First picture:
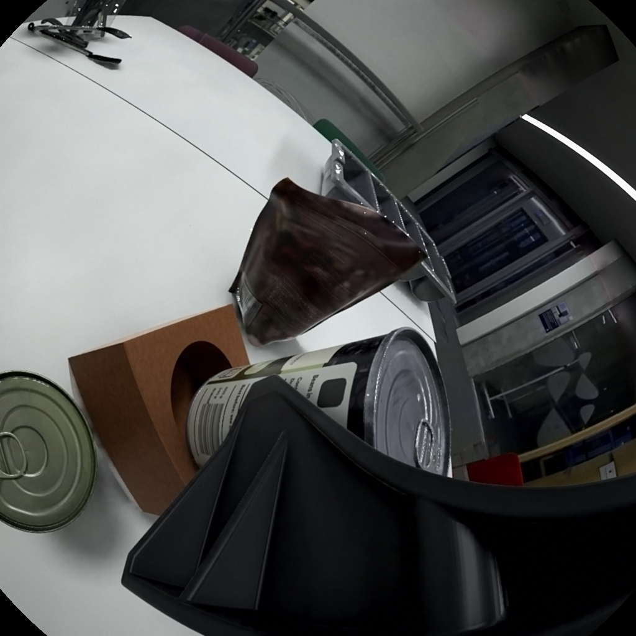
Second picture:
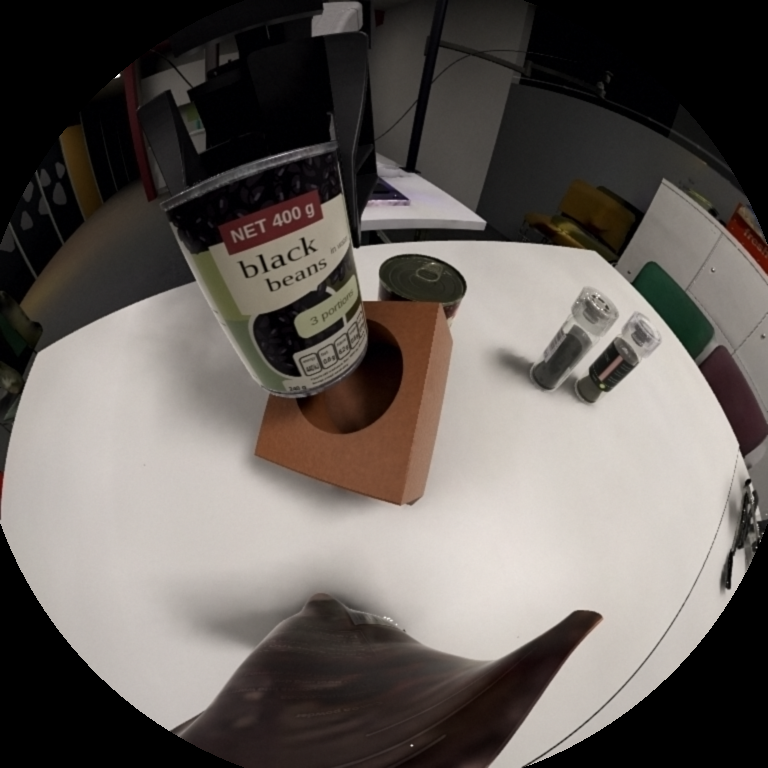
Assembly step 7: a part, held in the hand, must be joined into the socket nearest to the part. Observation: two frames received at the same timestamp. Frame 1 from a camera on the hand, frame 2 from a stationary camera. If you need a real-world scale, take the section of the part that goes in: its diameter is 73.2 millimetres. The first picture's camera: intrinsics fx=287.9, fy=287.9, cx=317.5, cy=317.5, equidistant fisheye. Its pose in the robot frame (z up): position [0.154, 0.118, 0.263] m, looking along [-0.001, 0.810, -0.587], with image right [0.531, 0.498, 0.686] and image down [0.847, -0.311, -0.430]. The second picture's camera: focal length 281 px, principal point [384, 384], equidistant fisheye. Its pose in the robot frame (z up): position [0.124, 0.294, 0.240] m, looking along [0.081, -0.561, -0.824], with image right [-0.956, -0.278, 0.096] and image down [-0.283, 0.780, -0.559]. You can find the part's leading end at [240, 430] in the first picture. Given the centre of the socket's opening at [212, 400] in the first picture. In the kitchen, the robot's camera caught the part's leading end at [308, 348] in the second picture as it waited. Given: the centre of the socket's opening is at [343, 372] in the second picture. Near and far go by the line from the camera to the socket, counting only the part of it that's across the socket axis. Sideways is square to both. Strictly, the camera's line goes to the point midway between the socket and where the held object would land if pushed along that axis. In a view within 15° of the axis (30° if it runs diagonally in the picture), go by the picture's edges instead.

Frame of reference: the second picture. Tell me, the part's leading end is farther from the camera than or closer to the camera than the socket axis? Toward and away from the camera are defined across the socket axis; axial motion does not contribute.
Farther
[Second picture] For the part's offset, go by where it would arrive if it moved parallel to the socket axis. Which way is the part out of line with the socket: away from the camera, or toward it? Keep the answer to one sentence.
It is out of line away from the camera.
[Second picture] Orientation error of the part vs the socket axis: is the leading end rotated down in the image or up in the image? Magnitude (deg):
Down, 25°
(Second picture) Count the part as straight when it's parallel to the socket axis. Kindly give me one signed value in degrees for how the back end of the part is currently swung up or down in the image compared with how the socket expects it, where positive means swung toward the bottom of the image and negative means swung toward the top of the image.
-25°
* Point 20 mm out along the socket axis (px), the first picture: [239, 397]
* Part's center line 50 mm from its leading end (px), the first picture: [304, 434]
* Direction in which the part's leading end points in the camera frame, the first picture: [-0.77, 0.24, 0.59]
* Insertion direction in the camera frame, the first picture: [-0.96, 0.21, 0.20]
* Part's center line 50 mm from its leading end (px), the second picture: [280, 276]
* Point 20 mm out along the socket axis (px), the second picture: [326, 361]
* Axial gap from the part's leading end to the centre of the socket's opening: 17 mm
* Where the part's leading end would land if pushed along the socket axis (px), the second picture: [323, 358]
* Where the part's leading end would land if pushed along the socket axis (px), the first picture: [216, 431]
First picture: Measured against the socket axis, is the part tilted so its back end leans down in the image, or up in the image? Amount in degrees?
Down, 3°
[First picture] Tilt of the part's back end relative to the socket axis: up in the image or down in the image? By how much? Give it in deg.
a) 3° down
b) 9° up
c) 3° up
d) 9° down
a
